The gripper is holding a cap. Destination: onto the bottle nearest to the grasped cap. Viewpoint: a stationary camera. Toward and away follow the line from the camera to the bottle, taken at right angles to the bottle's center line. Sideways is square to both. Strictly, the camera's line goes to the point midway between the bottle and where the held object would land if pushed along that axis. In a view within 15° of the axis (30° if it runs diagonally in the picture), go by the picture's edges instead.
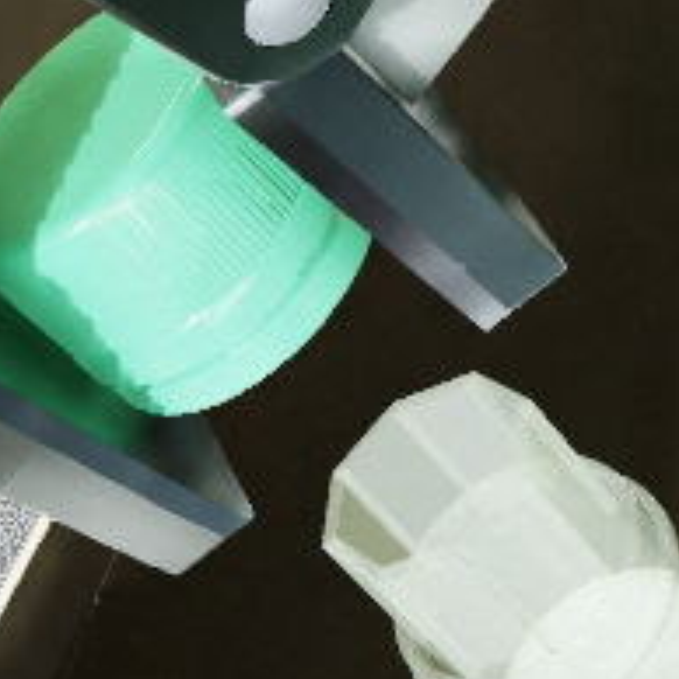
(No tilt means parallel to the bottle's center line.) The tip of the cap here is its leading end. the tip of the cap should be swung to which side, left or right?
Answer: left

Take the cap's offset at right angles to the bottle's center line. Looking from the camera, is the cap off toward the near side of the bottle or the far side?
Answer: Near side
